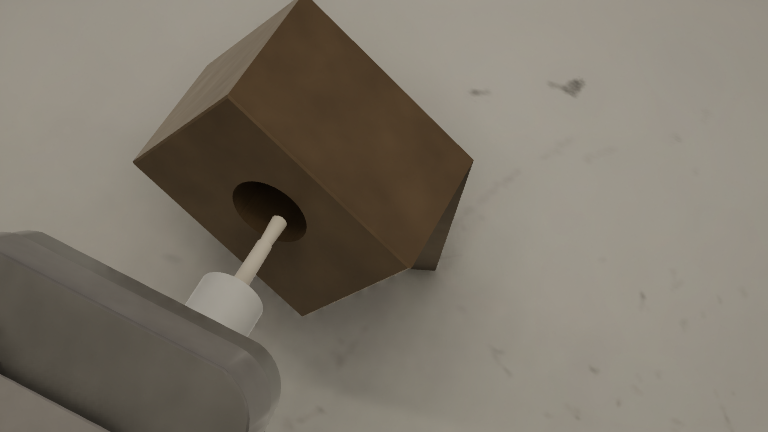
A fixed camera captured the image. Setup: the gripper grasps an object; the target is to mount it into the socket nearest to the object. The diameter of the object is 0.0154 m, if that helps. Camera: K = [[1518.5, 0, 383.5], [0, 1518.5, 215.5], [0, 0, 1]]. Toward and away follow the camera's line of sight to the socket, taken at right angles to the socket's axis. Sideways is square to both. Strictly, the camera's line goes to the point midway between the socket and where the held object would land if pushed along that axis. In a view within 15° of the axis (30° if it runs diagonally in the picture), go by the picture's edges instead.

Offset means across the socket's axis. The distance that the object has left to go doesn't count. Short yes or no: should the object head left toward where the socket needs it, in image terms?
Yes
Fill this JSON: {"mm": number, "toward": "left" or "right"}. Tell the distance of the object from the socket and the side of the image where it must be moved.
{"mm": 3.1, "toward": "left"}
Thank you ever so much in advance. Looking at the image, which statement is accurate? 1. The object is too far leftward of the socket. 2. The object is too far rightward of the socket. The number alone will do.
2
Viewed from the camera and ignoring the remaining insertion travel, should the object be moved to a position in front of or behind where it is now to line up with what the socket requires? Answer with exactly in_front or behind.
behind
